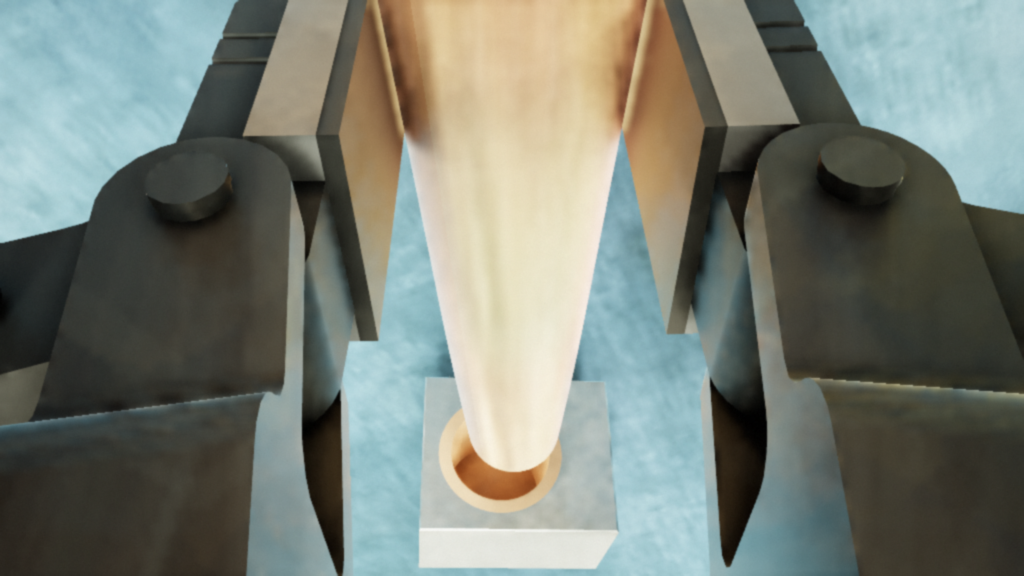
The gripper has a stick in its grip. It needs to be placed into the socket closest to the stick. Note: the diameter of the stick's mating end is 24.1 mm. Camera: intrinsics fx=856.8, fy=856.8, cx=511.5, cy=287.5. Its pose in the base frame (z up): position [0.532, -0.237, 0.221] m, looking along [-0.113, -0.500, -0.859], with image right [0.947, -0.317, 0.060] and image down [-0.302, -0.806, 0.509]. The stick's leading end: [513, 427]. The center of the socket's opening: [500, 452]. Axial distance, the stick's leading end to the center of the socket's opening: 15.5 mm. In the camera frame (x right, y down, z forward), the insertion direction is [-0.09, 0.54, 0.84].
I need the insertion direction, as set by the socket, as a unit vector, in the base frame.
[-0.34, -0.83, -0.45]
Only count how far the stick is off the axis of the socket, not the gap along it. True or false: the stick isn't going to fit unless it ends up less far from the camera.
True
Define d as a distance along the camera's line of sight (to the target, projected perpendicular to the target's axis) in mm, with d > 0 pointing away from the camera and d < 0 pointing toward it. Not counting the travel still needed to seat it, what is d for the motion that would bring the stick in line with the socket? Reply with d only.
-1
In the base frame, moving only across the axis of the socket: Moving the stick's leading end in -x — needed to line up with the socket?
Yes
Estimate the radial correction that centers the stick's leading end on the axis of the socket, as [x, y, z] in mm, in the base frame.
[-2.1, 0.6, 0.4]
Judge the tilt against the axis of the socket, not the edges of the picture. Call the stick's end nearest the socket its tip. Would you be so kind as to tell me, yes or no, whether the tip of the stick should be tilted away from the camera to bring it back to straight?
No
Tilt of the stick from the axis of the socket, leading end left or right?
Right
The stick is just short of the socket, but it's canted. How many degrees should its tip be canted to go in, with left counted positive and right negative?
+4°
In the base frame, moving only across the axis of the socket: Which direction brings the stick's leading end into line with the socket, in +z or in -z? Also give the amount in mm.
0 mm
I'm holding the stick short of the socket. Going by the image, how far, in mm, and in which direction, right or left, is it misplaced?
2 mm, right
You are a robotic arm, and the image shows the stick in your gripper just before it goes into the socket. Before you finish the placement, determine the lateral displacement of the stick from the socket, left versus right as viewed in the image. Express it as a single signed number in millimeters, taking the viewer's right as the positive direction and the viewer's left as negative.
+2 mm
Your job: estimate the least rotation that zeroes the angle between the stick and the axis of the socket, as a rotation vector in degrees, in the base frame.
[-7, 6, -5]
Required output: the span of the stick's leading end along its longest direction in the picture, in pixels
90 px
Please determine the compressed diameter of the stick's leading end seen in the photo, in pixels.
88 px
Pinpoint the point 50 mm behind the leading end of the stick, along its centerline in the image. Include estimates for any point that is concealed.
[513, 362]
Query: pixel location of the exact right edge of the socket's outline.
[548, 463]
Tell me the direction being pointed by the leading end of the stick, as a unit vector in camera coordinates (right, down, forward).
[0.00, 0.41, 0.91]
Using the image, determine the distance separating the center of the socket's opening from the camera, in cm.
23.7 cm
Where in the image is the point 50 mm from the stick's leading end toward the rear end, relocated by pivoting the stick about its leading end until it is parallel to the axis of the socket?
[536, 330]
